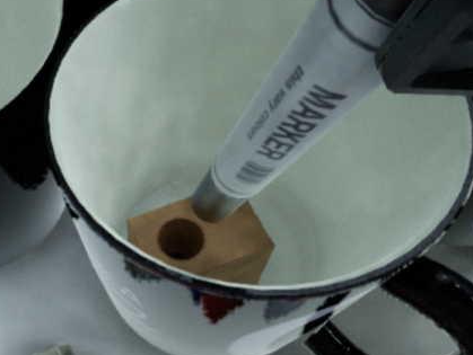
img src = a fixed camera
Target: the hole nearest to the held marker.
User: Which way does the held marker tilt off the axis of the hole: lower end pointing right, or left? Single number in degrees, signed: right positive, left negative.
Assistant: -7

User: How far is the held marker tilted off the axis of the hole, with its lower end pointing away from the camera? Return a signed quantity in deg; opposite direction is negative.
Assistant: 17

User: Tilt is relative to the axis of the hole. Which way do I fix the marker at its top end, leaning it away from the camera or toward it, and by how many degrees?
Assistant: Away from the camera, 17°

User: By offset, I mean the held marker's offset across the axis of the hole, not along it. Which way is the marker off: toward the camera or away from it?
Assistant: Toward the camera, 3.5 mm.

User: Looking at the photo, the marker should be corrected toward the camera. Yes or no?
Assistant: No
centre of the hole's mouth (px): [180, 238]
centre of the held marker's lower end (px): [211, 203]
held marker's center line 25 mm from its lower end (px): [234, 176]
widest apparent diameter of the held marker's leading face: 42 px
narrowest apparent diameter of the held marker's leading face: 40 px
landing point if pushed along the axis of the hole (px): [200, 253]
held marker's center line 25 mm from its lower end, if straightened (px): [224, 141]
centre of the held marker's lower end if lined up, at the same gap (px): [188, 186]
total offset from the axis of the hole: 0.0072 m
